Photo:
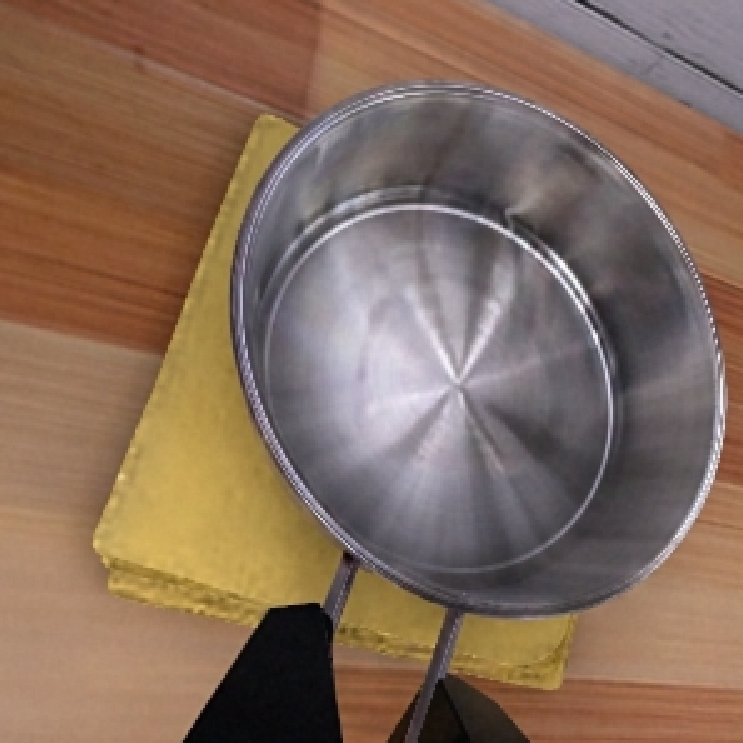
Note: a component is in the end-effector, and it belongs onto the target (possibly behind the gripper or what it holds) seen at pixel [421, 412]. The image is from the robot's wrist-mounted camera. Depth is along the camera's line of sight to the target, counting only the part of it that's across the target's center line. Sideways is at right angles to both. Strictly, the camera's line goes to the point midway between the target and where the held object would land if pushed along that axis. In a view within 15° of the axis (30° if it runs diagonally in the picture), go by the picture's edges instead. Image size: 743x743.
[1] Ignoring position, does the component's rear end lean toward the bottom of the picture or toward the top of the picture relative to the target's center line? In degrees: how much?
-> 5° up
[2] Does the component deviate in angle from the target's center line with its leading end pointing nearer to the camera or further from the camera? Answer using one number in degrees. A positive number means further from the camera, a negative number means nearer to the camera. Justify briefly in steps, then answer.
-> If it were straight, the component would be seen about 24° from end-on
It's seen about 30° from end-on
Its rear end leans 30 - 24 = 6° further from the camera, so its leading end points nearer to the camera
Answer: -6
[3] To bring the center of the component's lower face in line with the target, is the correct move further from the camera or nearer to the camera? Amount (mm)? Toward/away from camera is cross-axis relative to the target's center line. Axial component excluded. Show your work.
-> Leading end at (458, 384), target at (421, 412)
Gap along the axis ≈ 8.8 mm
Pushed straight on, it lands at (444, 390)
Its miss has a component of 29.8 px further from the camera
Scale that way ≈ 4.01 px/mm
Offset = 29.8 / 4.01 = 7.4 mm
Answer: 7.4 mm nearer
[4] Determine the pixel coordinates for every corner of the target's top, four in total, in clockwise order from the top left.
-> (259, 99), (653, 308), (559, 679), (78, 565)
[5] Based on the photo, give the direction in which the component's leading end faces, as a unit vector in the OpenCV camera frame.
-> [-0.46, 0.16, 0.88]
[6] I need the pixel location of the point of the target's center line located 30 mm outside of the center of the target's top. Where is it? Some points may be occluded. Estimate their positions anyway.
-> (471, 391)
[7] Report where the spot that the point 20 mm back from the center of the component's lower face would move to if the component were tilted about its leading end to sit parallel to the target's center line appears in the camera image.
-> (495, 366)
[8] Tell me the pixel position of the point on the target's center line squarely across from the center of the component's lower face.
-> (434, 407)
